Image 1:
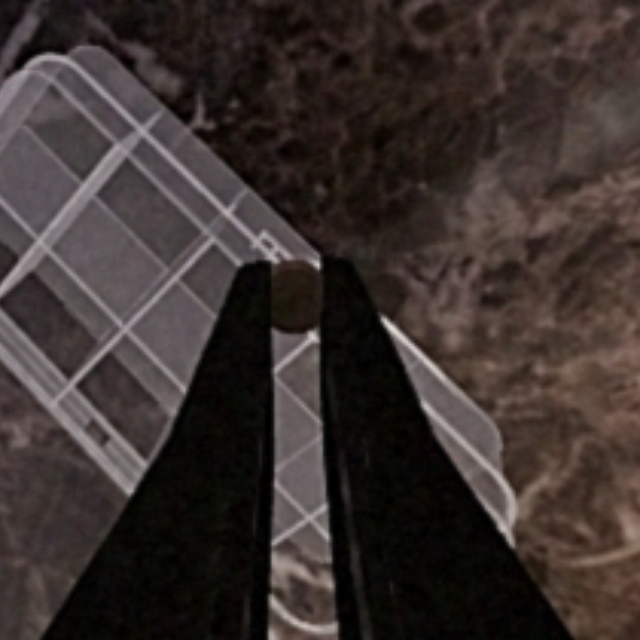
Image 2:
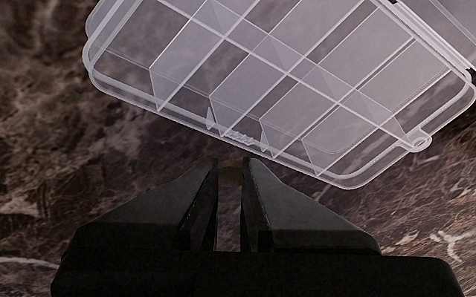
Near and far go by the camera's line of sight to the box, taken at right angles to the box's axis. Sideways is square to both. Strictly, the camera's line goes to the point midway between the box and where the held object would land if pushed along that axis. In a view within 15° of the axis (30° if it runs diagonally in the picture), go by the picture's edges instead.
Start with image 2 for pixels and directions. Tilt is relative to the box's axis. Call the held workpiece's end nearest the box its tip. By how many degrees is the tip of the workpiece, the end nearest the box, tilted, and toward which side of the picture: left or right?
15° to the right
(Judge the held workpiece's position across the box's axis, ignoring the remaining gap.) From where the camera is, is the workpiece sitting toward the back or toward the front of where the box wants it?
back
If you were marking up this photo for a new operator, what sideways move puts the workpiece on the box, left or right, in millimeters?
Right, 20.3 mm
